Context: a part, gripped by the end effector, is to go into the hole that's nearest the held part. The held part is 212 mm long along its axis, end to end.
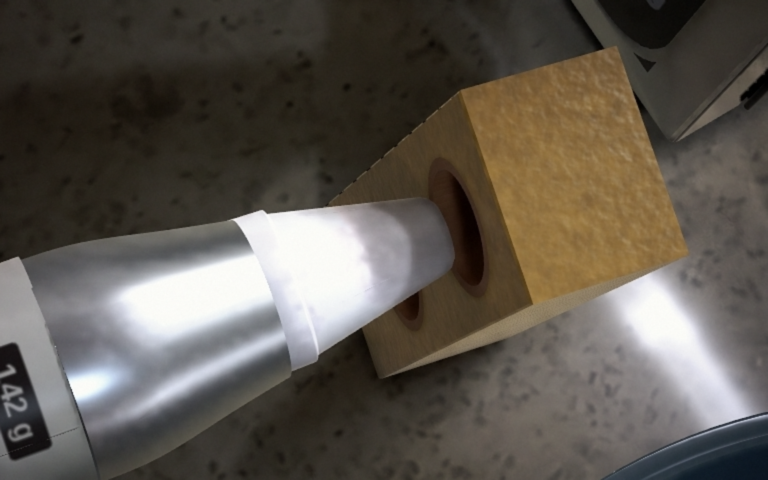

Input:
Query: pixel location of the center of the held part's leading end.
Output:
(444,231)
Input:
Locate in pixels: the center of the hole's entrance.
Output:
(458,227)
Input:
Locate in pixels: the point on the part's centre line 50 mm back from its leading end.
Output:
(238,303)
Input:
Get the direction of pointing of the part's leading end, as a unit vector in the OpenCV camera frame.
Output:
[0.93, -0.33, 0.20]
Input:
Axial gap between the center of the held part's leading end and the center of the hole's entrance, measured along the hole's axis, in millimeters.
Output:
3.2 mm
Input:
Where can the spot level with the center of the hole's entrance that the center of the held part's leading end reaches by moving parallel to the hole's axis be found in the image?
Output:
(457,227)
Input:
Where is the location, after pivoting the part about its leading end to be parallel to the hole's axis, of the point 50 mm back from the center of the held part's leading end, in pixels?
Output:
(239,293)
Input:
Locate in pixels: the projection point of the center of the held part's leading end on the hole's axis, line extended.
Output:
(445,231)
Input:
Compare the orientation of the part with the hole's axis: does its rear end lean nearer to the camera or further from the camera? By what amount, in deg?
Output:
further, 6°
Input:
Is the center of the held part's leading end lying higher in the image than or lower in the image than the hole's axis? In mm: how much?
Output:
higher, 0.1 mm
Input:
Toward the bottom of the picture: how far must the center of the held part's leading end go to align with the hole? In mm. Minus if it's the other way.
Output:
0.1
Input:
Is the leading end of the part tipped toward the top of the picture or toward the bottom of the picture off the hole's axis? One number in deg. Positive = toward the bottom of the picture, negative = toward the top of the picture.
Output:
-2
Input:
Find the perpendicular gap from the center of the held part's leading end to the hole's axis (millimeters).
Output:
0.4 mm
